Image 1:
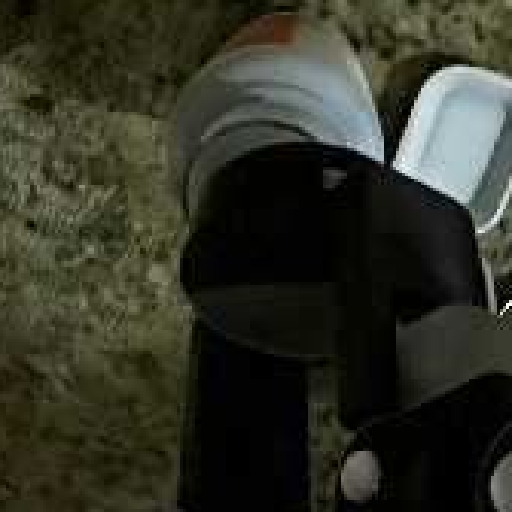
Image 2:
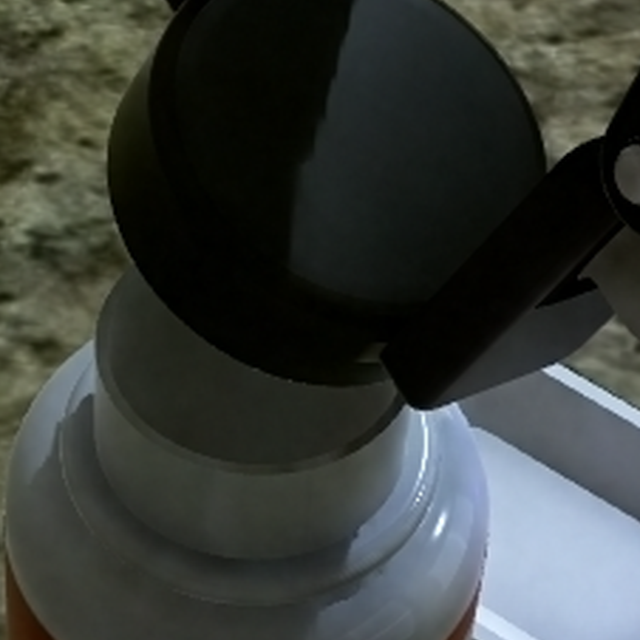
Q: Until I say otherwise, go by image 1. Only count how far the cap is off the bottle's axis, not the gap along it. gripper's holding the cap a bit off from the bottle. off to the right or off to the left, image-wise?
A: to the right
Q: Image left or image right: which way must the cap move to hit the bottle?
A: Image left
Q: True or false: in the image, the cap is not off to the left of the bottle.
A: True
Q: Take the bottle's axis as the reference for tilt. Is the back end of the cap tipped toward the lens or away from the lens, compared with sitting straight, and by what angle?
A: Away from the lens, 22°
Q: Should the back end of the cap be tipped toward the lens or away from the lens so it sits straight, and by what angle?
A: Toward the lens, 22°
